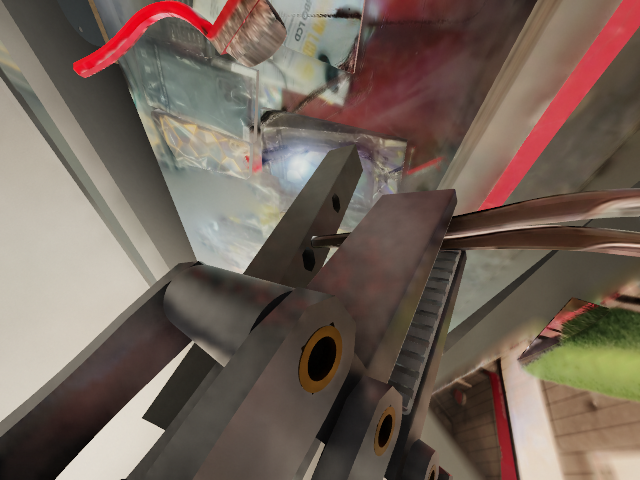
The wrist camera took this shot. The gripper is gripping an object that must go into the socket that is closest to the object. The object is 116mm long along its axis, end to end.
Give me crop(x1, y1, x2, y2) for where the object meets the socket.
crop(280, 200, 380, 300)
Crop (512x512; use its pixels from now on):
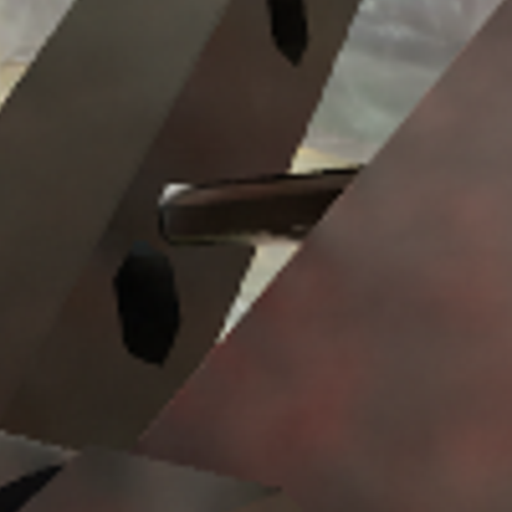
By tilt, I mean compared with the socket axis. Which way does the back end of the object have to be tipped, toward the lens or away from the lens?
Away from the lens
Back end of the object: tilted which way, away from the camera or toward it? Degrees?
Toward the camera, 5°
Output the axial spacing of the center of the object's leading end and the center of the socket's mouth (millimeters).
2 mm
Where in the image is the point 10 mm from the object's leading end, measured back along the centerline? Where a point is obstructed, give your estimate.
(273, 210)
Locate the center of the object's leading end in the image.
(172, 216)
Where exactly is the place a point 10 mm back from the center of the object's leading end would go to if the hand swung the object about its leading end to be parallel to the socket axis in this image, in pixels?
(278, 208)
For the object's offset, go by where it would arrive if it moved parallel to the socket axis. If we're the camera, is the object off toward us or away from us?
away from us
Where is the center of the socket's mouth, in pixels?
(148, 303)
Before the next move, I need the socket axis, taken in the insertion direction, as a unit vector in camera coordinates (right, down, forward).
[-0.88, 0.06, 0.47]
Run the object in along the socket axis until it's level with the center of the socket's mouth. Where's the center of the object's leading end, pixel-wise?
(156, 217)
